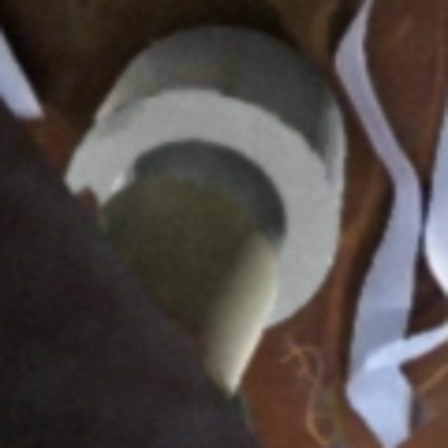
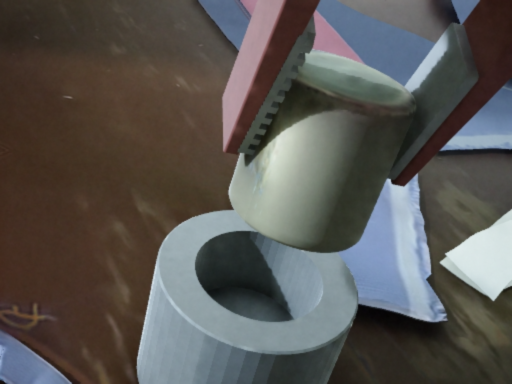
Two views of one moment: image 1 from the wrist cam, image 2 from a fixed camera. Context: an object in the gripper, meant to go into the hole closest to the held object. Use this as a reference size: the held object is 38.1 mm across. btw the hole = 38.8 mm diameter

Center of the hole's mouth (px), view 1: (197, 222)
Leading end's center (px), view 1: (182, 263)
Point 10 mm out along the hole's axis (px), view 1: (189, 244)
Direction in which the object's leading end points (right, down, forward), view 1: [0.36, -0.48, 0.80]
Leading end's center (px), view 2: (294, 214)
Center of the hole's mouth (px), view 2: (259, 273)
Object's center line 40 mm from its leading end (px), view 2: (344, 80)
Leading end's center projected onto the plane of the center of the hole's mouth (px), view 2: (272, 283)
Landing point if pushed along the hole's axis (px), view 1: (202, 202)
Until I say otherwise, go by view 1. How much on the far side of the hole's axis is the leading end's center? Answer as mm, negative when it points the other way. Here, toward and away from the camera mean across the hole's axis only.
-4.9
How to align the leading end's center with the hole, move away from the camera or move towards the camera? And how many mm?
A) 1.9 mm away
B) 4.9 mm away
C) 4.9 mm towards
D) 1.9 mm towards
B
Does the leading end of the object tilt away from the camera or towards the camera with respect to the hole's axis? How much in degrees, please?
Towards, 2°
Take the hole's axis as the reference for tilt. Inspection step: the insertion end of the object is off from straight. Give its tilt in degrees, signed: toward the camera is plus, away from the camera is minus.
2°
